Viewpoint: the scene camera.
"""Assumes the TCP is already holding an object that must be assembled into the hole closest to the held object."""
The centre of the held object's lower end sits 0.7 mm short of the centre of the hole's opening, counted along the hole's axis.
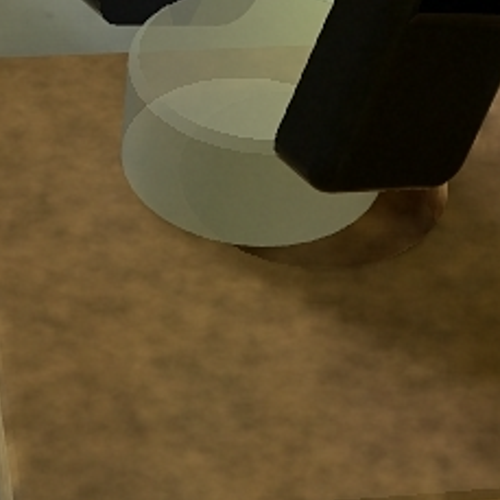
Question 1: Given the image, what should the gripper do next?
Shift the object 6 mm to the right and 1 mm toward the viewer. Then guide it straight in.
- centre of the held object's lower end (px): [253, 159]
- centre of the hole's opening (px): [314, 176]
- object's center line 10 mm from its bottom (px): [261, 83]
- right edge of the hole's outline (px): [448, 190]
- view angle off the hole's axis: 49 deg
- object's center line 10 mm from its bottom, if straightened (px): [260, 85]
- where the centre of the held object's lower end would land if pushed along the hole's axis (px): [252, 164]
